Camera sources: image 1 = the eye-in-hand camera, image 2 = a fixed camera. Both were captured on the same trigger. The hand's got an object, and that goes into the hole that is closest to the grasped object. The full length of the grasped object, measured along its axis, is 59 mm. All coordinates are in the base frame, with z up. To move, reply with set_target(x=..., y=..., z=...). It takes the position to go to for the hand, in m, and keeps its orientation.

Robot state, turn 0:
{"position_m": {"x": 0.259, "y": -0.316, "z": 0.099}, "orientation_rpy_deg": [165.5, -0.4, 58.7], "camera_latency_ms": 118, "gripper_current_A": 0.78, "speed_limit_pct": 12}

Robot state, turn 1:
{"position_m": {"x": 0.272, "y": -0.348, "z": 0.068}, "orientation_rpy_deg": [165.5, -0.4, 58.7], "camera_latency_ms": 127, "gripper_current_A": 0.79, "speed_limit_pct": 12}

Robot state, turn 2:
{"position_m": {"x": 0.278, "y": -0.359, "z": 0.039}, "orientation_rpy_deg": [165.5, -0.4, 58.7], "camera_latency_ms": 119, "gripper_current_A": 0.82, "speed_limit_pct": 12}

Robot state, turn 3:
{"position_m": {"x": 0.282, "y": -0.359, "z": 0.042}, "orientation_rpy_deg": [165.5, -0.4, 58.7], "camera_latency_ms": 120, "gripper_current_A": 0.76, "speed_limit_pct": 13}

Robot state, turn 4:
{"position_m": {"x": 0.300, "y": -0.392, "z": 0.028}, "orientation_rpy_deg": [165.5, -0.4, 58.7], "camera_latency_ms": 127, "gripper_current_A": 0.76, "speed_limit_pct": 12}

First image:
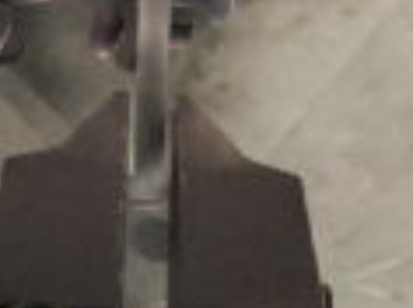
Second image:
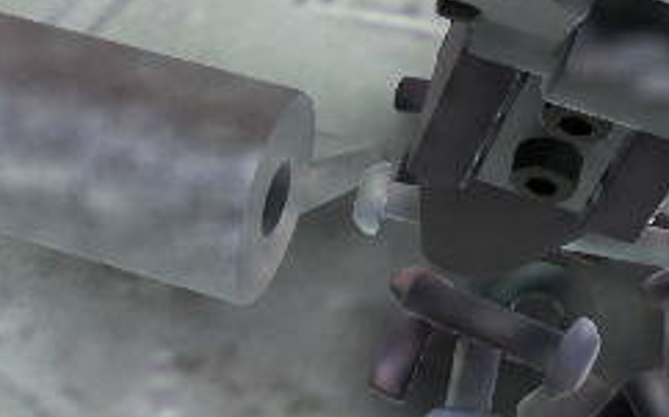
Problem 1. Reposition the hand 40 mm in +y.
set_target(x=0.300, y=-0.352, z=0.028)
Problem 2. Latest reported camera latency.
127 ms
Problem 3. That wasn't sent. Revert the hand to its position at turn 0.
set_target(x=0.259, y=-0.316, z=0.099)
